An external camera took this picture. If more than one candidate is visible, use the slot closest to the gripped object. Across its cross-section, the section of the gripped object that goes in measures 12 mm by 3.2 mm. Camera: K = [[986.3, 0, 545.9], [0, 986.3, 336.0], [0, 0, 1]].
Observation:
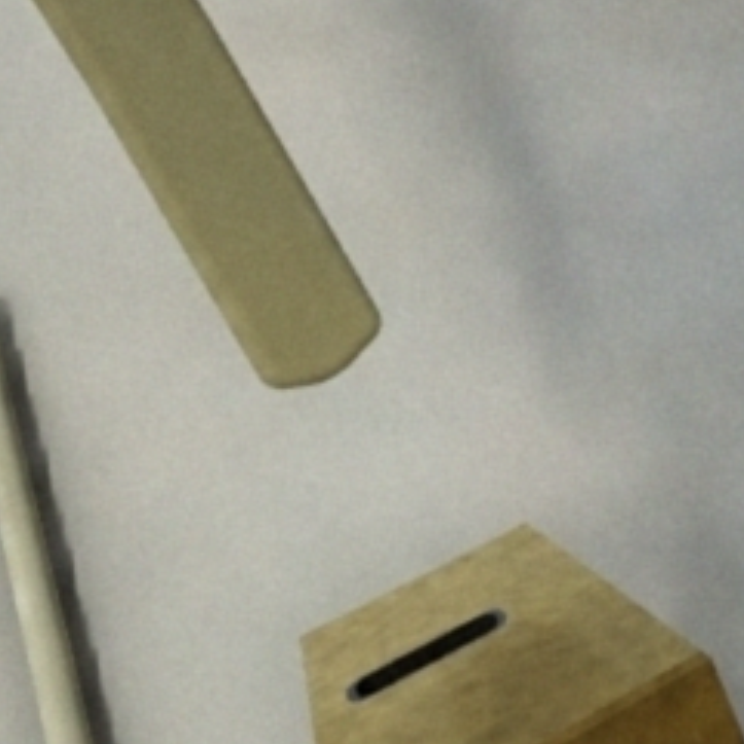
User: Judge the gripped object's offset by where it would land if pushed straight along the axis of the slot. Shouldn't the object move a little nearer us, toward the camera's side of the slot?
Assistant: Yes
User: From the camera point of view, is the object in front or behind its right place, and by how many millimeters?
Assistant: Behind, 3.5 mm
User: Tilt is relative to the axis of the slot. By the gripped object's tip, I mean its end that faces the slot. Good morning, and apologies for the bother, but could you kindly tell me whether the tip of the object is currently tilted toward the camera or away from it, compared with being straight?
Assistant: Away
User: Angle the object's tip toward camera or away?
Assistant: toward
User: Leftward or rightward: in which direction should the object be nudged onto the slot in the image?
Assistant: Leftward
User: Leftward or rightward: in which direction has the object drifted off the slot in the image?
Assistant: Rightward
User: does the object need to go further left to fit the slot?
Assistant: yes
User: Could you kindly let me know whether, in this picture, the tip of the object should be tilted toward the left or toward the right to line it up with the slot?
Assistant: The tip should be tilted toward the left.
